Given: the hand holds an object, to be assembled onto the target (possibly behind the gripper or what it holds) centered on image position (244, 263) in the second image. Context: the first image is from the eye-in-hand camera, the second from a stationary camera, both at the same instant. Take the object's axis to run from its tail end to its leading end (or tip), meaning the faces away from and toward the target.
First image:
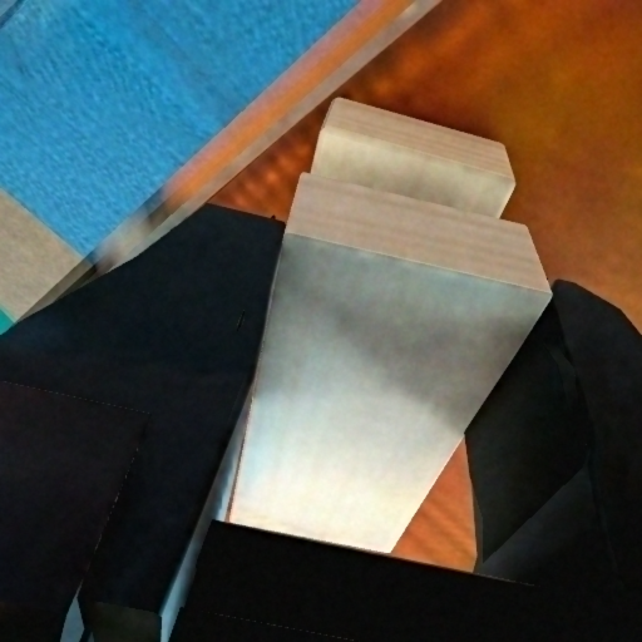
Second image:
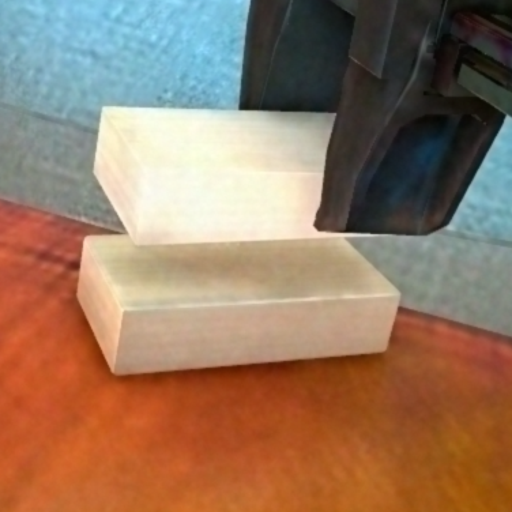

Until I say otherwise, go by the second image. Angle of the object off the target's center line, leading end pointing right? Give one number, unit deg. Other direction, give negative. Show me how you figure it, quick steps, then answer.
Leading end at [256, 203]
10 mm back along its center line: [266, 159]
If it were straight, that would be at [265, 158]
The difference has a component of 0.9 px right
At about 5.04 px/mm, that's 0.9 / 5.04 = 0.2 mm
Its tail end leans asin(0.2 / 10) = 1° that way, so its leading end points left
Final answer: -1
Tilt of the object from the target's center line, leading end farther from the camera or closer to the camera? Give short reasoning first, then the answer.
If it were straight, the object would be seen about 67° from end-on
It's seen about 64° from end-on
Its tail end leans 67 - 64 = 3° closer to the camera, so its leading end points farther from the camera
Final answer: farther
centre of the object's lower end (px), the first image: [356, 364]
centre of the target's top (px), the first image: [363, 311]
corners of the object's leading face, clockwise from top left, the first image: [301, 170], [528, 224], [389, 483], [245, 454]
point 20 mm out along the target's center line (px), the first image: [352, 392]
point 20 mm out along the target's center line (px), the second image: [262, 175]
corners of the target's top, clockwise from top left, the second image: [81, 233], [336, 228], [406, 294], [122, 310]
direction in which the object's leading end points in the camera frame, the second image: [-0.19, 0.89, 0.40]
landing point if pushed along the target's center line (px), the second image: [244, 263]
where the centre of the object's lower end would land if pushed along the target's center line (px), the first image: [363, 311]
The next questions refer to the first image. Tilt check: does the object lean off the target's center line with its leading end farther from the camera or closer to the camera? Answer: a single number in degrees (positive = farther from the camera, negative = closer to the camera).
-1
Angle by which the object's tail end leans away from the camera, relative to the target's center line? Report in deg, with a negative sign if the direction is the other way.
1
